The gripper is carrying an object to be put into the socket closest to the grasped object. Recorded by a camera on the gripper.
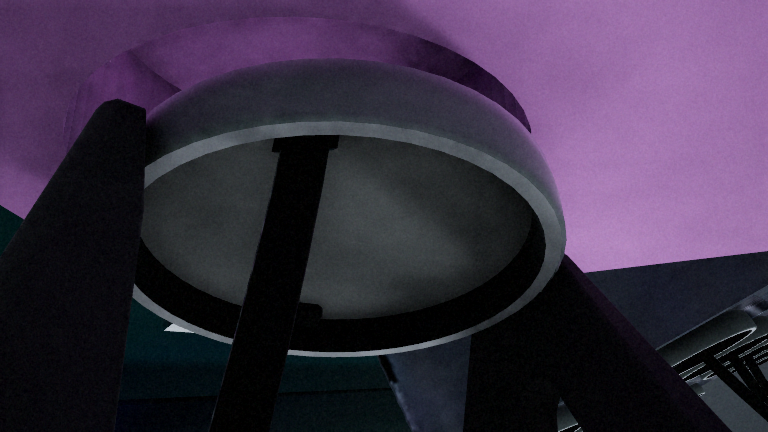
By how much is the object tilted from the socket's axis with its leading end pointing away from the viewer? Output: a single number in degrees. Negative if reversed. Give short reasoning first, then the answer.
If it were straight, the object would be seen about 63° from end-on
It's seen about 55° from end-on
Its tail end leans 63 - 55 = 8° toward the viewer, so its leading end points away from the viewer
Final answer: 8

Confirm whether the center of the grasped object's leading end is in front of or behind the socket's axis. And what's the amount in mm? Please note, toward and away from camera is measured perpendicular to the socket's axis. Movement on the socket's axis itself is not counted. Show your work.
Leading end at (336, 200), socket at (305, 171)
Gap along the axis ≈ 5.6 mm
Pushed straight in, it lands at (336, 157)
Its miss has a component of 14.3 px toward the viewer
Scale that way ≈ 4.28 px/mm
Offset = 14.3 / 4.28 = 3.3 mm
Final answer: in front, 3.3 mm

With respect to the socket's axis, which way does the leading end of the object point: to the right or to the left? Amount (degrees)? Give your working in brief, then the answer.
Leading end at (336, 200)
20 mm back along its center line: (333, 368)
If it were straight, that would be at (337, 376)
The difference has a component of 4.4 px to the left
At about 10.13 px/mm, that's 4.4 / 10.13 = 0.4 mm
Its tail end leans asin(0.4 / 20) = 1° that way, so its leading end points to the right
Final answer: right, 1 degree

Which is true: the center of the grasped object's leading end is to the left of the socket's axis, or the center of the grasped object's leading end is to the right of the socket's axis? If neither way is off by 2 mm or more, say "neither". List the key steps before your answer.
Leading end at (336, 200), socket at (305, 171)
Gap along the axis ≈ 5.6 mm
Pushed straight in, it lands at (336, 157)
Its miss has a component of 31.0 px to the right
Scale that way ≈ 8.5 px/mm
Offset = 31.0 / 8.5 = 3.6 mm
Final answer: right

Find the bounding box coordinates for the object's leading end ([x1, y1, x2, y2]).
[124, 47, 541, 294]

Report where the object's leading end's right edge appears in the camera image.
(536, 205)

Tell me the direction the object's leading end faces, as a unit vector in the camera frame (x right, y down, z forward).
[-0.02, -0.83, 0.56]

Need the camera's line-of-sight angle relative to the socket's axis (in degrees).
60 degrees

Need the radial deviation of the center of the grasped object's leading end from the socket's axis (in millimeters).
4.9 mm
